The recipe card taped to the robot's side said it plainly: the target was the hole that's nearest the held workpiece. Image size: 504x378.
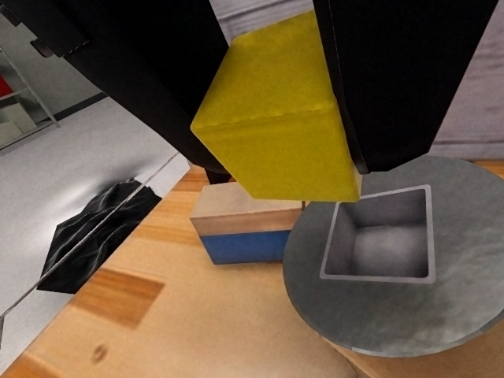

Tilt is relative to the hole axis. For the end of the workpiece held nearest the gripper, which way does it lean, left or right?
right

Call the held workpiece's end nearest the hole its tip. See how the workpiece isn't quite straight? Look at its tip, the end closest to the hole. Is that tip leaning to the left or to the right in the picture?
Left

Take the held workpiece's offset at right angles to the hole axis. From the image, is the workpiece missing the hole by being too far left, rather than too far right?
Yes

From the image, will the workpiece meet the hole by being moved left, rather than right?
No

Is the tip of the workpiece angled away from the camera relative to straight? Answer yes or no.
yes

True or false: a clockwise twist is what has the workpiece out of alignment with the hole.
True
